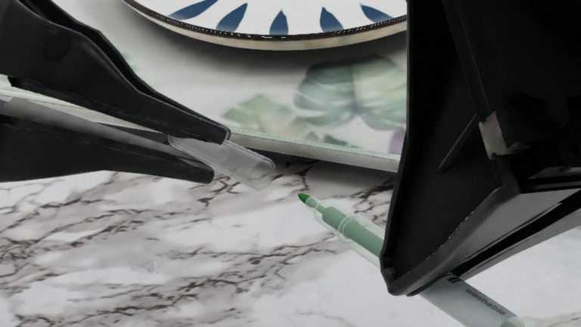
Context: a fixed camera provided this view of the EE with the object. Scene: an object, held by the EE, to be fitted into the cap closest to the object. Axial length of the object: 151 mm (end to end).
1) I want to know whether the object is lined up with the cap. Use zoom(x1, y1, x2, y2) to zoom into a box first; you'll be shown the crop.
zoom(230, 100, 370, 240)
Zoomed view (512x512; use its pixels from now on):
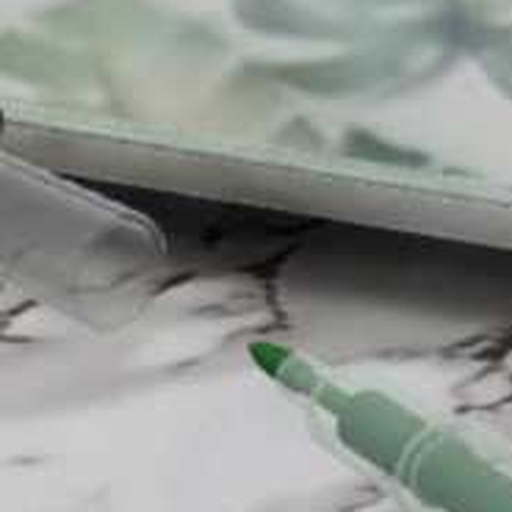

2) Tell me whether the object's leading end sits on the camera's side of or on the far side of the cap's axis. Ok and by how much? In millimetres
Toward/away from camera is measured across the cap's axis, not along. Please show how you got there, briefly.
Leading end at [250, 345], cap at [119, 273]
Gap along the axis ≈ 16.7 mm
Pushed straight in, it lands at [115, 277]
Its miss has a component of 1.8 px towards the camera
Scale that way ≈ 8.24 px/mm
Offset = 1.8 / 8.24 = 0.2 mm
=> Camera's side, 0.2 mm

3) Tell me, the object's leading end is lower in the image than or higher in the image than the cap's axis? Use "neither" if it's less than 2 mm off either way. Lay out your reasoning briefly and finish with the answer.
Leading end at [250, 345], cap at [119, 273]
Gap along the axis ≈ 16.7 mm
Pushed straight in, it lands at [115, 277]
Its miss has a component of 5.7 px down in the image
Scale that way ≈ 12.1 px/mm
Offset = 5.7 / 12.1 = 0.5 mm
=> neither

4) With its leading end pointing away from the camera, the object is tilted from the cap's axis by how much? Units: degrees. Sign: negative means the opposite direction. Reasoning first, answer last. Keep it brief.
Leading end at [250, 345]
30 mm back along its center line: [465, 486]
If it were straight, that would be at [508, 472]
The difference has a component of 29.4 px towards the camera
At about 8.16 px/mm, that's 29.4 / 8.16 = 3.6 mm
Its rear end leans asin(3.6 / 30) = 7° that way, so its leading end points away from the camera
=> +7

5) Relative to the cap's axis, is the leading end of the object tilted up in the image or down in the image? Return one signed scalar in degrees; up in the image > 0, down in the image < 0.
+5

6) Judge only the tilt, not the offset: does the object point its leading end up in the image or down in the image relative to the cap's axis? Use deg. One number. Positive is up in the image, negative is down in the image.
+5

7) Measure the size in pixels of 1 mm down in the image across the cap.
12.1

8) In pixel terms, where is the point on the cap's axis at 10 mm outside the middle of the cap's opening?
[199, 313]

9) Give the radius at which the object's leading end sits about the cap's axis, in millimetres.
0.5 mm
